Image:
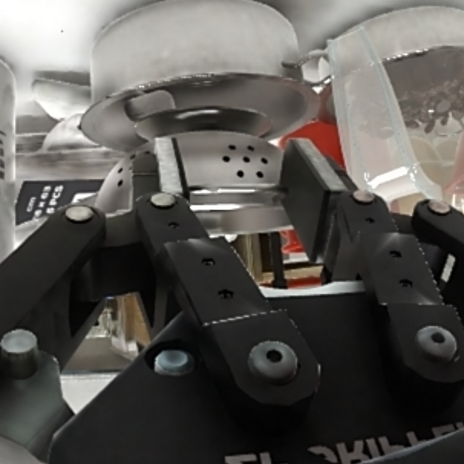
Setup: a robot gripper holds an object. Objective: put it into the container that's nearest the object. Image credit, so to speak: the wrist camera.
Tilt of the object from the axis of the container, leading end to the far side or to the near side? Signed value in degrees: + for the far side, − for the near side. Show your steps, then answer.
If it were straight, the object would be seen about 72° from end-on
It's seen about 74° from end-on
Its rear end leans 74 - 72 = 2° to the far side, so its leading end points to the near side
Final answer: -2
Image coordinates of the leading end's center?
[203, 126]
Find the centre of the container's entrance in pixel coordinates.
[201, 123]
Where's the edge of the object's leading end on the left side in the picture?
[135, 128]
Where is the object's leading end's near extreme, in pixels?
[201, 105]
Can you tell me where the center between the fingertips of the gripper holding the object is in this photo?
[227, 167]
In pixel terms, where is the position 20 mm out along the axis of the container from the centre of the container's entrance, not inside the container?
[205, 170]
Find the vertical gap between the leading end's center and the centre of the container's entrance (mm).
2.0
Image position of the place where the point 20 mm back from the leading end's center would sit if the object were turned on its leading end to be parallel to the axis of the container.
[208, 173]
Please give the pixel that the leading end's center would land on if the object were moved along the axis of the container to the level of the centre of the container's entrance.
[203, 121]
